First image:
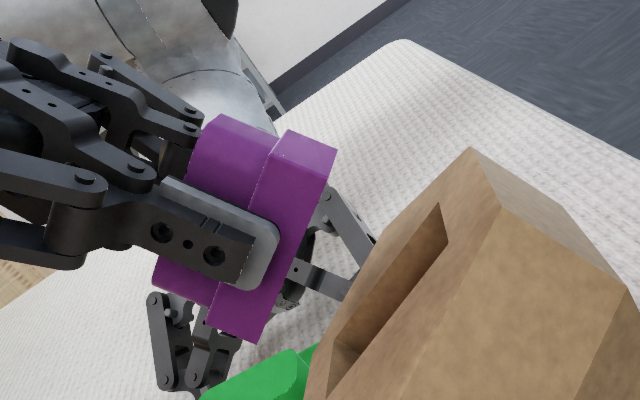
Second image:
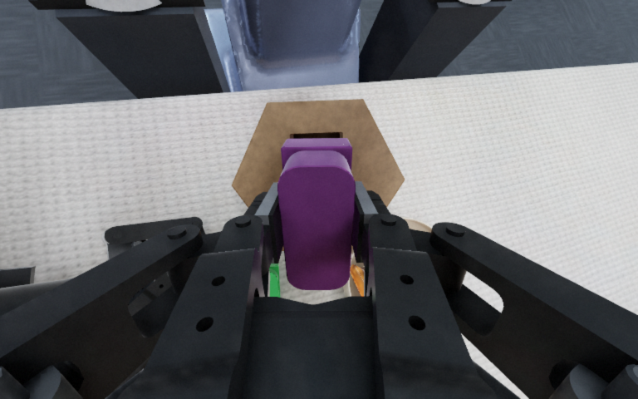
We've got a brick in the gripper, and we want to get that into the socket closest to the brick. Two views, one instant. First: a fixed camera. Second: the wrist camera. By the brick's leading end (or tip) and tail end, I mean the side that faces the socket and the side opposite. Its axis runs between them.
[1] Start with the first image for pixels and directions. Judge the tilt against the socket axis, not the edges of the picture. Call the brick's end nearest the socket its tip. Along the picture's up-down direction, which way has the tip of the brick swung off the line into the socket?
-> Upward
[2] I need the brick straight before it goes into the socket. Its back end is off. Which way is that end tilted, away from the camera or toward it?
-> Away from the camera.
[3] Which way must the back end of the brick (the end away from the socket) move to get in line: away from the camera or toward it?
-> Toward it
